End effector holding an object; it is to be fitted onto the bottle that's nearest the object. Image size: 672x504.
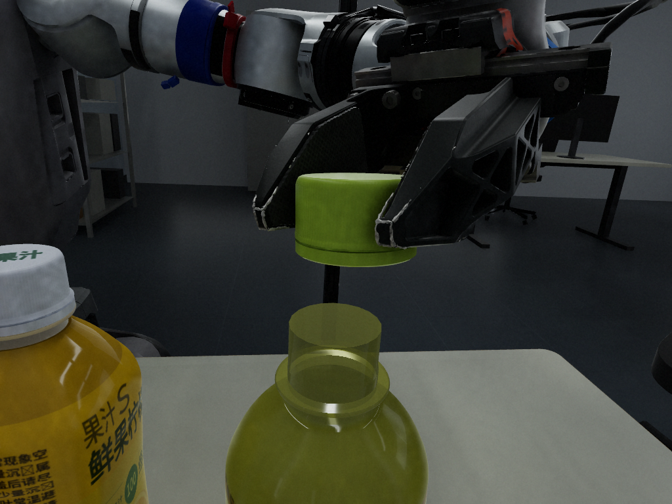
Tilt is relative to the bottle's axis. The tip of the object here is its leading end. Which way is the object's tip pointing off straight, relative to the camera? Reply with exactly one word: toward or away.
toward
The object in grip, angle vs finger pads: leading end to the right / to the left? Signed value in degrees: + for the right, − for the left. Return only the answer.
-0.3
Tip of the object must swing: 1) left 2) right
1
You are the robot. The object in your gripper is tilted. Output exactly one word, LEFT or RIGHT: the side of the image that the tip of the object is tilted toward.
RIGHT
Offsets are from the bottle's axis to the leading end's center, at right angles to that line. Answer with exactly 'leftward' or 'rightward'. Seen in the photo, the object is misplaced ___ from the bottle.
rightward
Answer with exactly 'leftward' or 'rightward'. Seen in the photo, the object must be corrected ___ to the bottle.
leftward
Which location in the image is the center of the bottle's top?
(335, 322)
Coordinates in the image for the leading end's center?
(355, 251)
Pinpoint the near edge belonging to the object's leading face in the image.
(355, 267)
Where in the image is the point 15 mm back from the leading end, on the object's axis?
(357, 189)
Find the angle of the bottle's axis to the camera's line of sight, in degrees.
61.8°
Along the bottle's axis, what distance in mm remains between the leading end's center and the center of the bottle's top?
20.2 mm
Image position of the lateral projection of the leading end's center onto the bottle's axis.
(340, 249)
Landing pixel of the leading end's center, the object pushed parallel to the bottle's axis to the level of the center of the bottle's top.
(349, 324)
